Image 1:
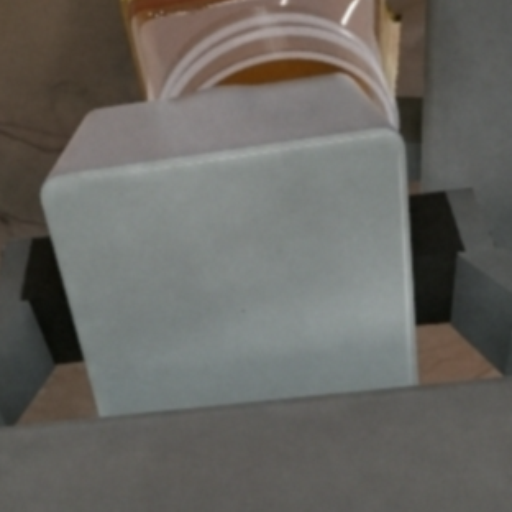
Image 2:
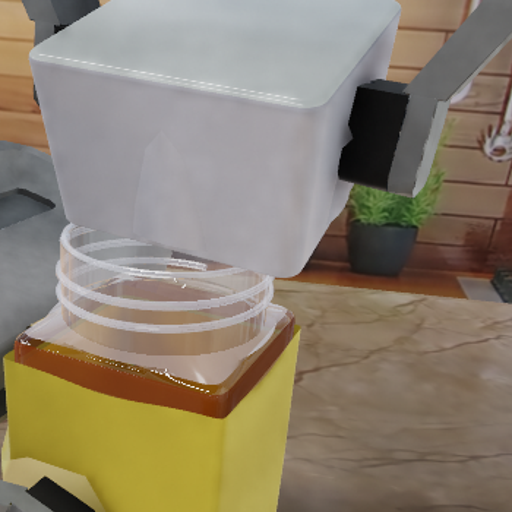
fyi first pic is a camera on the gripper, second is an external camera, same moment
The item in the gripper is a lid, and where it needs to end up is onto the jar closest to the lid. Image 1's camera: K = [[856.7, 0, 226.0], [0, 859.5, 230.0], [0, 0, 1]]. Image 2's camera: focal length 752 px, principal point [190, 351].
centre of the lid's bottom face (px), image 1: [235, 215]
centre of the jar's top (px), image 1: [281, 156]
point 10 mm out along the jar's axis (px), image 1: [290, 187]
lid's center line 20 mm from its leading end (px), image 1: [239, 265]
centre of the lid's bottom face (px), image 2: [222, 188]
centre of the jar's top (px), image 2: [167, 236]
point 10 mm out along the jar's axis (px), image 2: [169, 192]
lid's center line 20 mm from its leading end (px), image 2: [224, 99]
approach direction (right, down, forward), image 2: [-0.06, 0.90, 0.44]
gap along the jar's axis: 12.1 mm
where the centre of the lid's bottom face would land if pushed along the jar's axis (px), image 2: [218, 242]
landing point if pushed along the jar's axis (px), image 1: [228, 176]
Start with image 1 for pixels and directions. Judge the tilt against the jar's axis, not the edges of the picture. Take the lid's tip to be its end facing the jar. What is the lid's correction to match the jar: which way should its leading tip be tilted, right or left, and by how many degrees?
Left, 2 degrees
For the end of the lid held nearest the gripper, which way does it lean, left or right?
left
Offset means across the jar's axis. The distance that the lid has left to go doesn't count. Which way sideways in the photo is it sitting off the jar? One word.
left
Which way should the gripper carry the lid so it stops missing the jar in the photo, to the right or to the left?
It should carry it to the right.
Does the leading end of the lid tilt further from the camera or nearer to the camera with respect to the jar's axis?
further
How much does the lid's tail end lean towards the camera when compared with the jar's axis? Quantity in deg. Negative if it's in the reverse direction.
17
